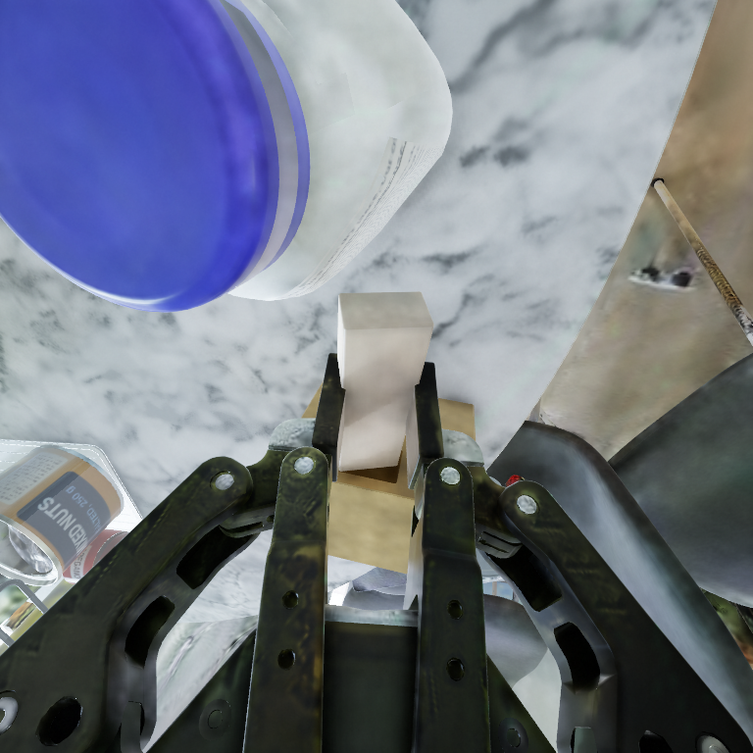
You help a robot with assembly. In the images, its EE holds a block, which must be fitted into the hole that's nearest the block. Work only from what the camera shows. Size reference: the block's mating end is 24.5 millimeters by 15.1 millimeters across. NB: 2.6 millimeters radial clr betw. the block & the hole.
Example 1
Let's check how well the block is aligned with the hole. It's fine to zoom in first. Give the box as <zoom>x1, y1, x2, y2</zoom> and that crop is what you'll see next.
<zoom>170, 180, 490, 500</zoom>
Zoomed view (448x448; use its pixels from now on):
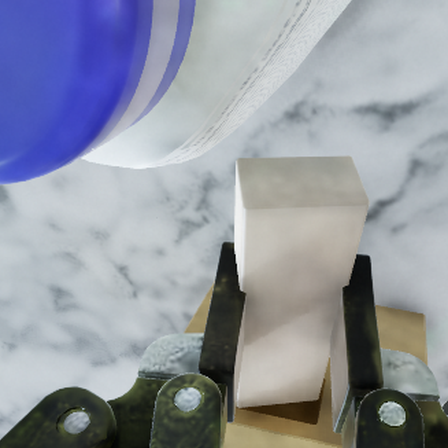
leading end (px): (274, 383)
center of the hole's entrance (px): (274, 390)
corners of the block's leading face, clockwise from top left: (232, 366), (309, 359), (318, 401), (236, 409)
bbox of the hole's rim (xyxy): [218, 360, 326, 425]
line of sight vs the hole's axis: 46°
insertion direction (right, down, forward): [-0.10, 0.85, 0.52]
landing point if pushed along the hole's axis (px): (273, 392)

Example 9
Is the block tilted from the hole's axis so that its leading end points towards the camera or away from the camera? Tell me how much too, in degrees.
away, 16°

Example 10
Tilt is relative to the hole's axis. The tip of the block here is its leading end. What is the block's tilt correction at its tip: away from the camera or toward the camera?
The tip needs 16° toward the camera.

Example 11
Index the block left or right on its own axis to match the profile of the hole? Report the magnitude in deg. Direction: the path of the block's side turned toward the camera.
left, 21°

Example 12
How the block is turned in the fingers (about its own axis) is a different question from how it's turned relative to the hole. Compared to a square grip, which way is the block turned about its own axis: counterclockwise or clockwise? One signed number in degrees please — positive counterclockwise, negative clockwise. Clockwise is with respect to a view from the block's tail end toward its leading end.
11

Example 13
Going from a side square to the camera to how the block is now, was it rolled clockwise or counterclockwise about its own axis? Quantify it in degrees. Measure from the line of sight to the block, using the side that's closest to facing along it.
counterclockwise, 15°
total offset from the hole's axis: 0.6 mm
